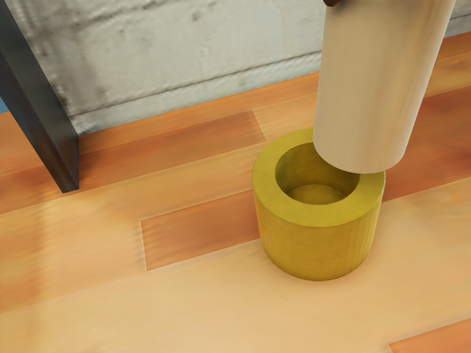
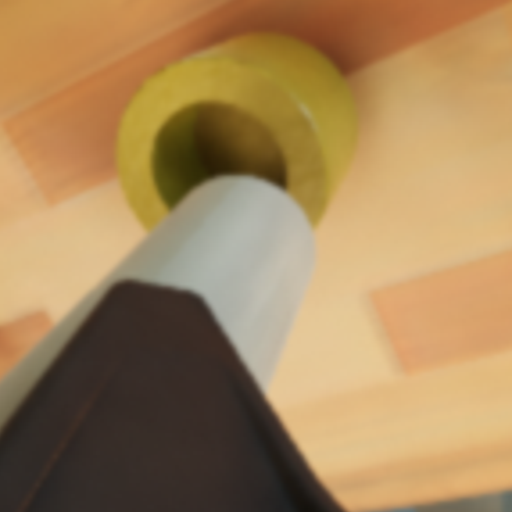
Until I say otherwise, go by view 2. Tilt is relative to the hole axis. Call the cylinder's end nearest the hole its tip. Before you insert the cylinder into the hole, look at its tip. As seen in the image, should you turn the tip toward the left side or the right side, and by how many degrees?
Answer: The right side, 3 degrees
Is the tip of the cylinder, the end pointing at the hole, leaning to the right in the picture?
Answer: No
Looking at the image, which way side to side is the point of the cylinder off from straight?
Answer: Left
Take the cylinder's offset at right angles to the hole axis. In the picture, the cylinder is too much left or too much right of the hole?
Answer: Too much right
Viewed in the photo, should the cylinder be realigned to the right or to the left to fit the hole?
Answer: Left
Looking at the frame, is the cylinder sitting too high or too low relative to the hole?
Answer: Too low
